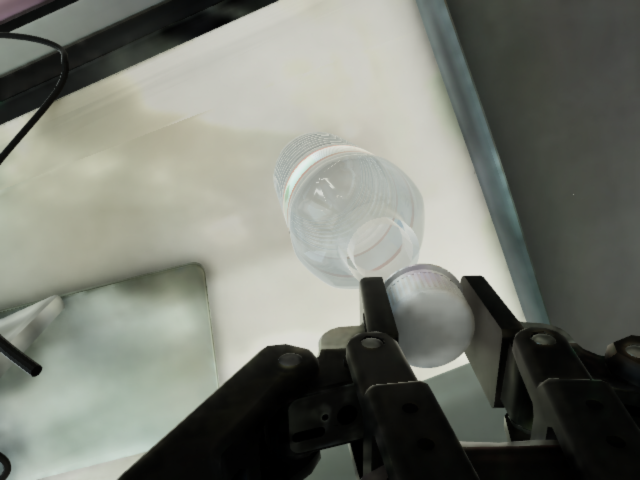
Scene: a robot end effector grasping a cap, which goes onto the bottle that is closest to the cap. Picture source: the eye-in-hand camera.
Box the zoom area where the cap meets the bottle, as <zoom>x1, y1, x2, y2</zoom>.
<zoom>310, 190, 490, 370</zoom>
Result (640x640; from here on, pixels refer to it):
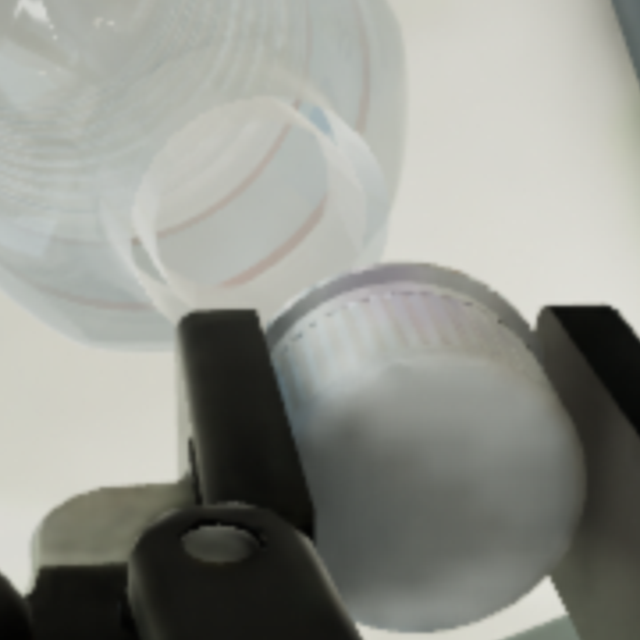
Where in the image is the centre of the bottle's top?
(261, 225)
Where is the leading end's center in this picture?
(390, 406)
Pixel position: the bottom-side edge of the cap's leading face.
(380, 545)
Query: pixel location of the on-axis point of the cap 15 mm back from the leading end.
(424, 491)
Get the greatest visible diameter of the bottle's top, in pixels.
220 px
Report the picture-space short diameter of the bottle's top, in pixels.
202 px
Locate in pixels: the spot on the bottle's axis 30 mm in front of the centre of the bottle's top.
(346, 324)
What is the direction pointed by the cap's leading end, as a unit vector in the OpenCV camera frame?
[-0.01, -0.34, 0.94]
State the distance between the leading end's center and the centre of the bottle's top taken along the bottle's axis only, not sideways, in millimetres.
33.5 mm
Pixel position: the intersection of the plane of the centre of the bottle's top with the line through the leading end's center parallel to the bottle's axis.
(288, 284)
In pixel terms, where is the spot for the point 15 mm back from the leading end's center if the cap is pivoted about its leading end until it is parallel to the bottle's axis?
(449, 477)
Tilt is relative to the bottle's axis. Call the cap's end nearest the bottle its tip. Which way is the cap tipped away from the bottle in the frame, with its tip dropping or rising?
rising
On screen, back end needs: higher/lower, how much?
Higher, 4°
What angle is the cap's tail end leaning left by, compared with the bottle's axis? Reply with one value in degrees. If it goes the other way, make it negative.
7
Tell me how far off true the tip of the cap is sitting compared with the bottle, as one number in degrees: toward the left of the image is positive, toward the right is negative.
-7°
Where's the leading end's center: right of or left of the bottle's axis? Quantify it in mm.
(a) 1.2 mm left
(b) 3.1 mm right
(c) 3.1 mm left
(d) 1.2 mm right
b
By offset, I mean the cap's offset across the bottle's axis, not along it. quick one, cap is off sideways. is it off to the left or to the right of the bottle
to the right
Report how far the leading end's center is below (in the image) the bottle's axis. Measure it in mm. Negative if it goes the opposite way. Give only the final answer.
6.4
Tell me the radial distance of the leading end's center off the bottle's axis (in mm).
7.1 mm
